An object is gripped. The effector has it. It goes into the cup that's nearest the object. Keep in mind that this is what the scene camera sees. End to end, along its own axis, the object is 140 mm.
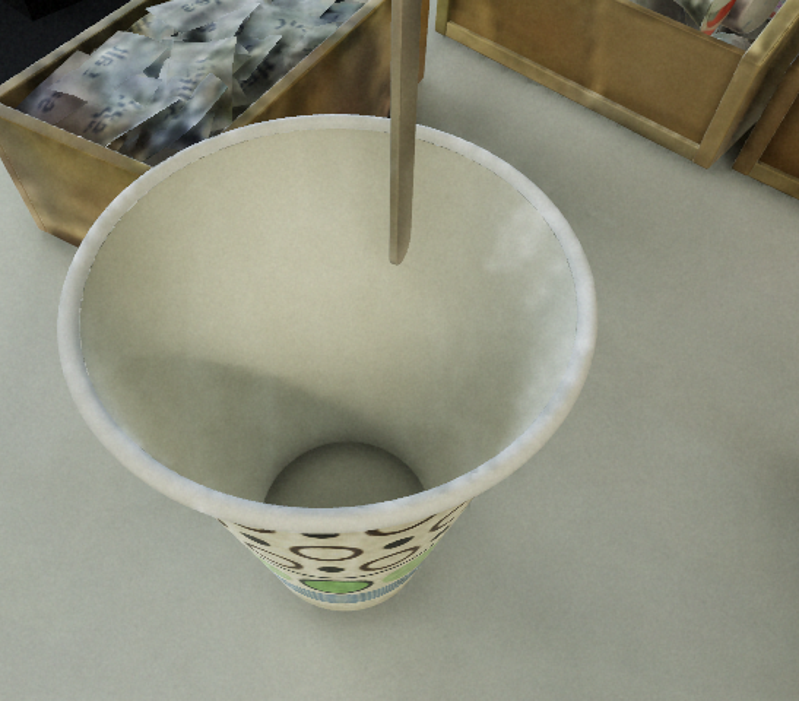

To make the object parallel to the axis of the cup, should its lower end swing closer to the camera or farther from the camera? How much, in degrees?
0 deg

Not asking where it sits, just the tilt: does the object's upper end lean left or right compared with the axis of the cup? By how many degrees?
Left, 1 deg
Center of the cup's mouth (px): [331, 271]
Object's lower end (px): [399, 259]
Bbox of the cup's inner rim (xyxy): [75, 120, 582, 504]
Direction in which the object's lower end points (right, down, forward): [0.01, 0.59, 0.81]
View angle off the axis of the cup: 43 deg
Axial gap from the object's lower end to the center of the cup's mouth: 2.7 mm
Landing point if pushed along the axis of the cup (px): [399, 270]
